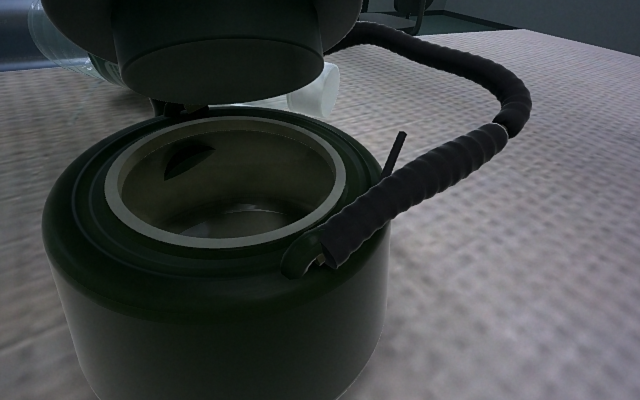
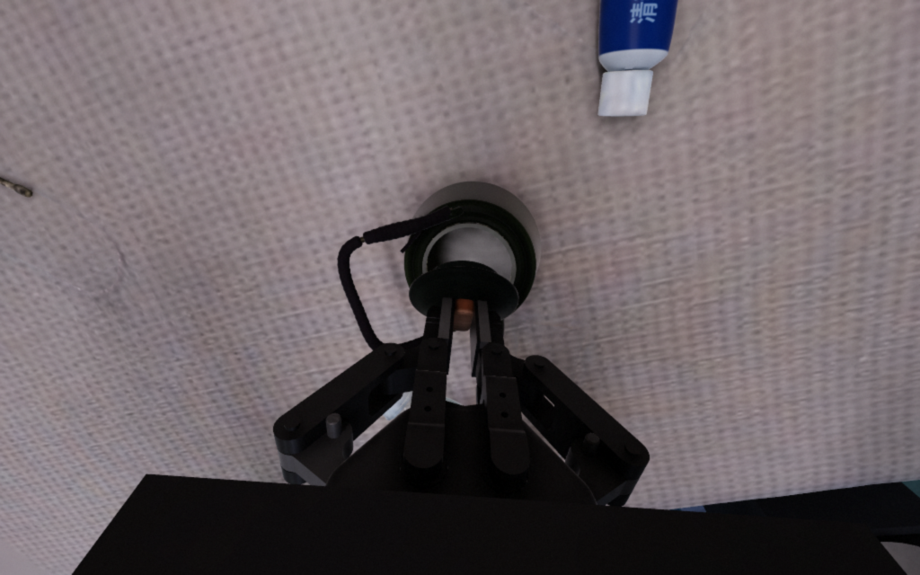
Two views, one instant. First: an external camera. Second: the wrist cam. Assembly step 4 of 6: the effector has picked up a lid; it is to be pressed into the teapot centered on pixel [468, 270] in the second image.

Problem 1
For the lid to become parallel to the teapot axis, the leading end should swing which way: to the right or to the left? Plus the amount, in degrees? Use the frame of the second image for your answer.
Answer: Right, 7°
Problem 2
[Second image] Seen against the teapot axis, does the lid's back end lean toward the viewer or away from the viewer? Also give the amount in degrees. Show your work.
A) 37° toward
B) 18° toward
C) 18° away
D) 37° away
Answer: If it were straight, the lid would be seen about 20° from end-on
It's seen about 57° from end-on
Its back end leans 57 - 20 = 37° away from the viewer, so its leading end points toward the viewer
So: D
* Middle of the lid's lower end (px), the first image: (230,80)
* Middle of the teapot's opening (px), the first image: (234,164)
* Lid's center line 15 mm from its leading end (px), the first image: (219,10)
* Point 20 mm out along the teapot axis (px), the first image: (226,88)
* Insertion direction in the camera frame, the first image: [-0.08, 0.78, 0.62]
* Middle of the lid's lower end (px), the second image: (464,281)
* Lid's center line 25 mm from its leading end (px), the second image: (462,320)
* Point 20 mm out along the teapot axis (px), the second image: (466,280)
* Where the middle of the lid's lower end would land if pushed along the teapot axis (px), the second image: (467,269)
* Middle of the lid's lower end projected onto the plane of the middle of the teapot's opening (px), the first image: (238,163)
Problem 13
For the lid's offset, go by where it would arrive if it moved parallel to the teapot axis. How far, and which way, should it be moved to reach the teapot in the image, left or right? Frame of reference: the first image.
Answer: 1.0 mm left
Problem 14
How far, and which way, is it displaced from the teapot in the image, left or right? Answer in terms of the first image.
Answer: 1.0 mm right
